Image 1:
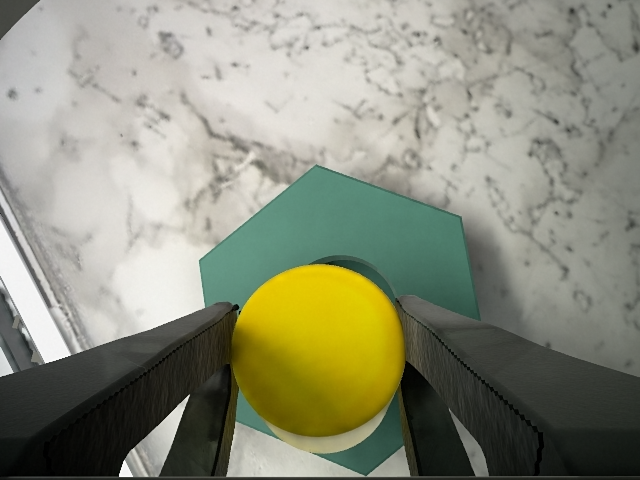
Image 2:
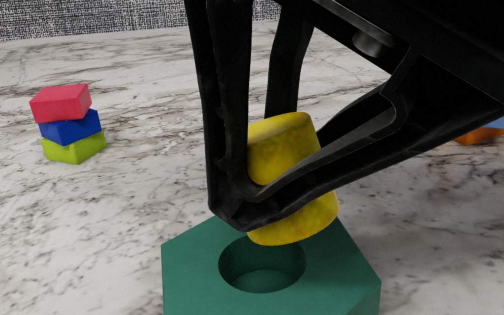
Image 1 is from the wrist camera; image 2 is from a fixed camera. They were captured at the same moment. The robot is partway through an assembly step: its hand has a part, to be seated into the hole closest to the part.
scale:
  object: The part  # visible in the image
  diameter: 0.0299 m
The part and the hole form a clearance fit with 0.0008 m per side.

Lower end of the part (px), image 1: (322, 381)
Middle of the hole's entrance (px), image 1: (340, 315)
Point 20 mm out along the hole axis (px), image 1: (335, 318)
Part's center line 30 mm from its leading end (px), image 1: (318, 344)
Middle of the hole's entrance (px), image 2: (262, 260)
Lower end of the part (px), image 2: (293, 220)
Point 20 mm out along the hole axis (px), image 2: (259, 214)
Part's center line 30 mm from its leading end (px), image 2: (261, 132)
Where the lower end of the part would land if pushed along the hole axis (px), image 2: (295, 275)
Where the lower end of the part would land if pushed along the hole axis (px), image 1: (330, 368)

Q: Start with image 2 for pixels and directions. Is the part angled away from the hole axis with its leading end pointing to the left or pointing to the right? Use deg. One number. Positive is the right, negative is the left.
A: +16

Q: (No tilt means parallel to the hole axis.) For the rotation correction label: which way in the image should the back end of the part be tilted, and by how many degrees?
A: Right, 16°

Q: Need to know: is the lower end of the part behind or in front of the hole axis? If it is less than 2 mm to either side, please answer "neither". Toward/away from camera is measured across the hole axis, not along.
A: In front

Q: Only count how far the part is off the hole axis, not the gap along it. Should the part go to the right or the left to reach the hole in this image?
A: The left

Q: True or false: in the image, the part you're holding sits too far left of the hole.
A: False

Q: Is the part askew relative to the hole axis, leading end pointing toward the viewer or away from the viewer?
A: Toward

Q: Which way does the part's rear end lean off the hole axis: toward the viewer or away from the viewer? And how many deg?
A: Away, 11°

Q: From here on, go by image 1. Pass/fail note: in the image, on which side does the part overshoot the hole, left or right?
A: Left
